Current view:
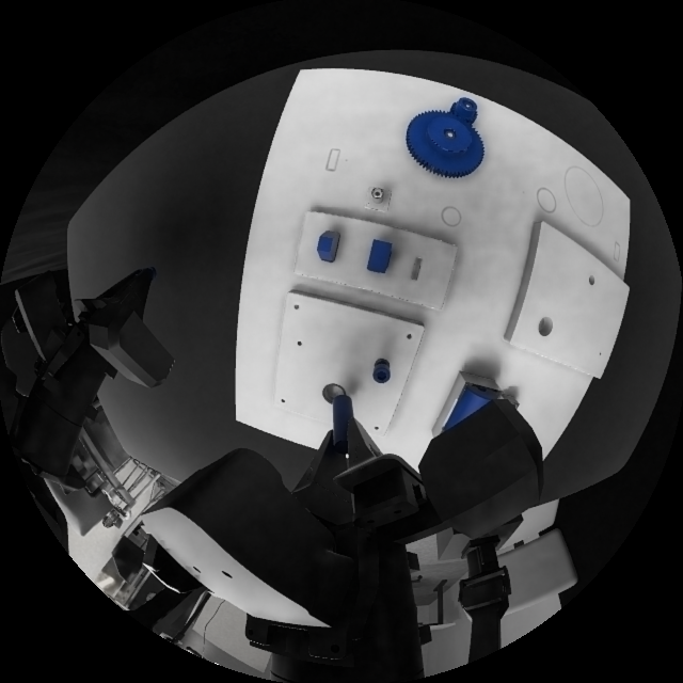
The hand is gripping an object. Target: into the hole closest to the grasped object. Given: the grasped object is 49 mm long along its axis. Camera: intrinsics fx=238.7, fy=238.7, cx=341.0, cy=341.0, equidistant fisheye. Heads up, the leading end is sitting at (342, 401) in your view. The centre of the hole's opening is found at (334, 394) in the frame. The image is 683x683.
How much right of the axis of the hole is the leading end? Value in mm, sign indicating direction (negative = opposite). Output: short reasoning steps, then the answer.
Leading end at (342, 401), hole at (334, 394)
Gap along the axis ≈ 9.4 mm
Pushed straight in, it lands at (344, 396)
Its miss has a component of 9.8 px right
Scale that way ≈ 1.16 px/mm
Offset = 9.8 / 1.16 = 8.4 mm
Answer: 8.4

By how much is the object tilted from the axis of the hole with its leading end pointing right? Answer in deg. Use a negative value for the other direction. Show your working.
Leading end at (342, 401)
30 mm back along its center line: (344, 427)
If it were straight, that would be at (335, 423)
The difference has a component of 10.0 px right
At about 1.38 px/mm, that's 10.0 / 1.38 = 7.2 mm
Its rear end leans asin(7.2 / 30) = 14° that way, so its leading end points left
Answer: -14
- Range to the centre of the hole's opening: 20.8 cm
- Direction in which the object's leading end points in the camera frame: [-0.05, -0.43, 0.90]
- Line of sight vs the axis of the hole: 33°
